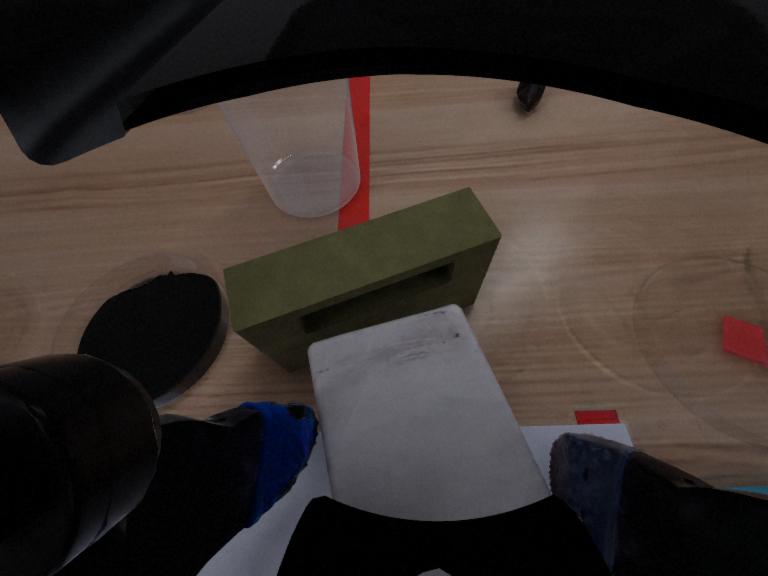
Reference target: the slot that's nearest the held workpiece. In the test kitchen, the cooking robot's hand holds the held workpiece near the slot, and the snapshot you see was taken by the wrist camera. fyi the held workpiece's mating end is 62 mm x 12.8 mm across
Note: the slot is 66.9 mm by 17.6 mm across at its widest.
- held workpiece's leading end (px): (385, 327)
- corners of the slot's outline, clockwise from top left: (294, 318), (455, 261), (450, 282), (306, 334)
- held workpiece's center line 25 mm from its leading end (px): (404, 386)
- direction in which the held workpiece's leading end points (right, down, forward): [-0.27, -0.79, 0.55]
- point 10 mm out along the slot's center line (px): (387, 319)
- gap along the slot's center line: 11.8 mm
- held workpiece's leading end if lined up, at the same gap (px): (388, 323)
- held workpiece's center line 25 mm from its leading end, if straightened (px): (408, 387)
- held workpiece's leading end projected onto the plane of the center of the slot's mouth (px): (375, 302)
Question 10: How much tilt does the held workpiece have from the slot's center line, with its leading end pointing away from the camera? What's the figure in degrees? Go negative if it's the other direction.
6
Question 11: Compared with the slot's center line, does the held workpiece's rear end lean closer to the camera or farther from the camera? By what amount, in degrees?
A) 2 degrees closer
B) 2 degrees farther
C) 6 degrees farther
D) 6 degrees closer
D
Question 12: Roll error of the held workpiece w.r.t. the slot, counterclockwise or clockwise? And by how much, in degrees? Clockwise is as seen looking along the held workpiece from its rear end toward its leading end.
3 degrees clockwise
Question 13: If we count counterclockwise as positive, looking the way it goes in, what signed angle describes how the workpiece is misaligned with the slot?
-3°
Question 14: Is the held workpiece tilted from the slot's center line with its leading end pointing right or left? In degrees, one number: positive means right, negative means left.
3
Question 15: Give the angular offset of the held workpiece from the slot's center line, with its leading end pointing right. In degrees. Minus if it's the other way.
3
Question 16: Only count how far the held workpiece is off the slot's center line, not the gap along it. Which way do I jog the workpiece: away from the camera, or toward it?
toward
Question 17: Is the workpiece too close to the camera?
No.
